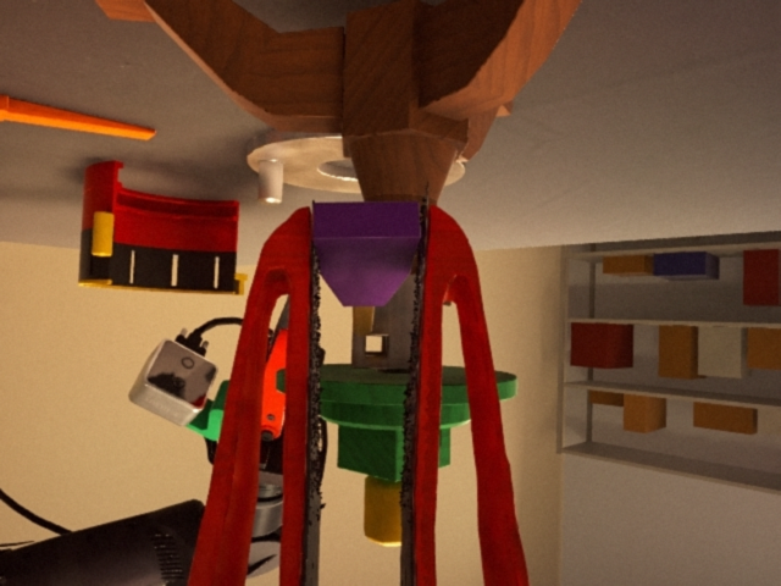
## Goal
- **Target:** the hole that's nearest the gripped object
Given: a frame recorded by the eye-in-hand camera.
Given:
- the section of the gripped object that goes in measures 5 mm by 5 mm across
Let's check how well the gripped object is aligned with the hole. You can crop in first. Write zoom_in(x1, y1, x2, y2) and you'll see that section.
zoom_in(300, 250, 430, 380)
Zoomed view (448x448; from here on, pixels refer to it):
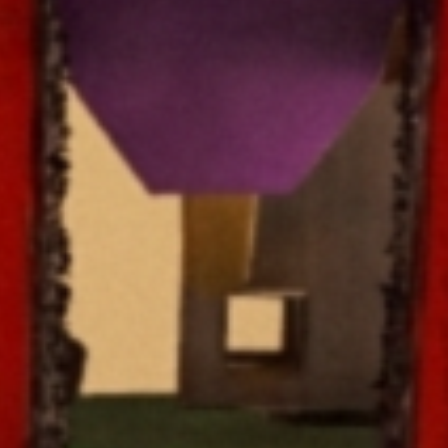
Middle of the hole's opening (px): [263, 333]
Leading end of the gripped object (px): [215, 269]
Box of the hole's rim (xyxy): [224, 294, 302, 372]
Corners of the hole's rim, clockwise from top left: [226, 294], [302, 296], [299, 372], [224, 370]
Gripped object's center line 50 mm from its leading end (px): [222, 67]
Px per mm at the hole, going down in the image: 12.9
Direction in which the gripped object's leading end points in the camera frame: [-0.05, 0.28, 0.96]
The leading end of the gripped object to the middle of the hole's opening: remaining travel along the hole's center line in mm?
Hard to tell when looking along the axis: probably 0 to 5 mm. A look from the side would help.
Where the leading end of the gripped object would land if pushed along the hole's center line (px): [214, 269]
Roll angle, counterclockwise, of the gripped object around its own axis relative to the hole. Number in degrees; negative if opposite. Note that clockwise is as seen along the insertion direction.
3
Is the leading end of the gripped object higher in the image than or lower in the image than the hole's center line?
Higher
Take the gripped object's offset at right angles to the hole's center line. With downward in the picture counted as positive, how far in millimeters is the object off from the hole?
-5.0 mm
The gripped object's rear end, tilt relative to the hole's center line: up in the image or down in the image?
Up
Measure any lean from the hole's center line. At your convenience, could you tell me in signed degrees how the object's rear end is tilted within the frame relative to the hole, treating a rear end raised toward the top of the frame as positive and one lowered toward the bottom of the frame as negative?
+14°
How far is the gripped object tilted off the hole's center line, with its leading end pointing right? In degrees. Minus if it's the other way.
0
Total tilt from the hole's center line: 14 degrees
